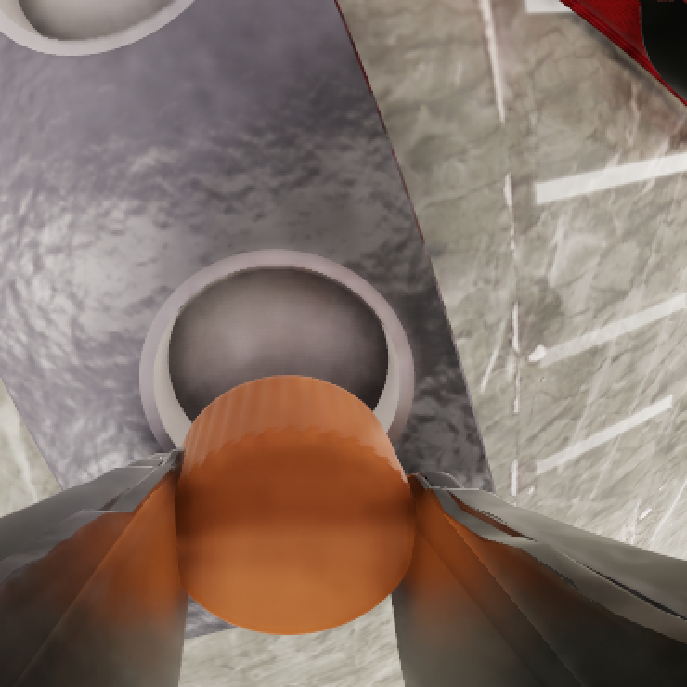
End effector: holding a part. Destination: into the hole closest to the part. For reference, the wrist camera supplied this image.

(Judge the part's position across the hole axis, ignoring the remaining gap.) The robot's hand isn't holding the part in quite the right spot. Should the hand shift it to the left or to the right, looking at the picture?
It should shift it to the left.
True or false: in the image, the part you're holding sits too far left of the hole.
False
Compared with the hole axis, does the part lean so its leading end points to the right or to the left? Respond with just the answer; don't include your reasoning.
Left
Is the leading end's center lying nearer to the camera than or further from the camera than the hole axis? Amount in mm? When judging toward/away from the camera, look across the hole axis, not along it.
Further, 11.5 mm
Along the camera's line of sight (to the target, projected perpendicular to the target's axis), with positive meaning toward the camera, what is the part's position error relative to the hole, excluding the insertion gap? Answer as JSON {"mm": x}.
{"mm": -11.5}
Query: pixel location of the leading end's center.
(286, 478)
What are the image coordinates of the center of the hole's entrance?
(276, 389)
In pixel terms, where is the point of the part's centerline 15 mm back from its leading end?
(293, 546)
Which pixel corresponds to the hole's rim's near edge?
(280, 265)
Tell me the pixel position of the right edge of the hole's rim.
(399, 393)
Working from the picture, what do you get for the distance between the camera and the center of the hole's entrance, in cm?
7.1 cm
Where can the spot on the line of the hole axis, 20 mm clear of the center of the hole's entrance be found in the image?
(271, 468)
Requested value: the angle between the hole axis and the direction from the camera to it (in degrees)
21.5°
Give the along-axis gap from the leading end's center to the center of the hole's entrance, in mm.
2.0 mm
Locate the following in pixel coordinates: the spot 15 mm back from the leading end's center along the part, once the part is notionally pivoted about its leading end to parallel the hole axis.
(285, 548)
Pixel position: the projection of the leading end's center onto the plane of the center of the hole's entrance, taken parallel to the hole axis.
(286, 470)
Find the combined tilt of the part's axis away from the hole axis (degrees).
3.4°
